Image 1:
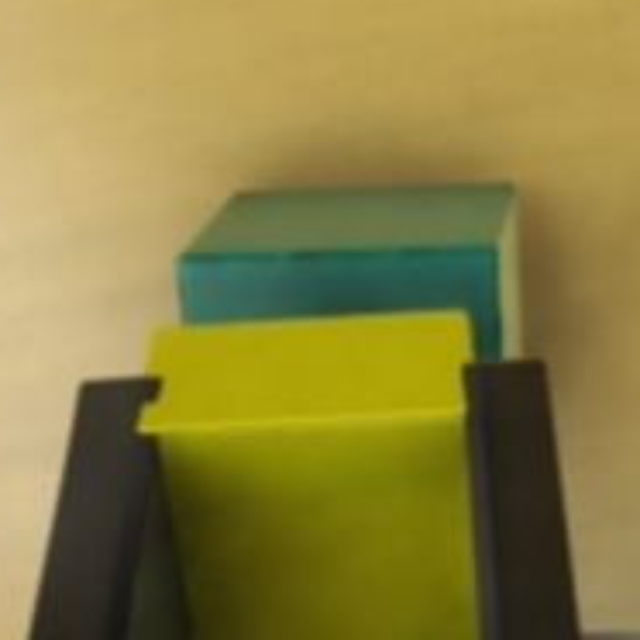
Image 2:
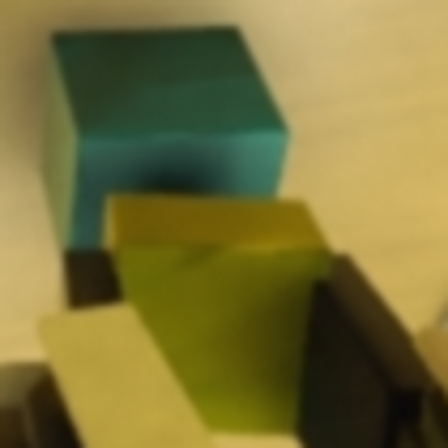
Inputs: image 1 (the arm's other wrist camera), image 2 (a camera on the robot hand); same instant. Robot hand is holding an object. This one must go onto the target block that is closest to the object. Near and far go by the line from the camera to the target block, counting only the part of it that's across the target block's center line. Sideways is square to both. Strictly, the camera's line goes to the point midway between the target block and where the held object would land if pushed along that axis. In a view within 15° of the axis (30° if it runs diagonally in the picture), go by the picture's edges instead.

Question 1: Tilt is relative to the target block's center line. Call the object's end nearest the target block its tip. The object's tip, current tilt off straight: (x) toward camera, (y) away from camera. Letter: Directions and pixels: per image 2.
y
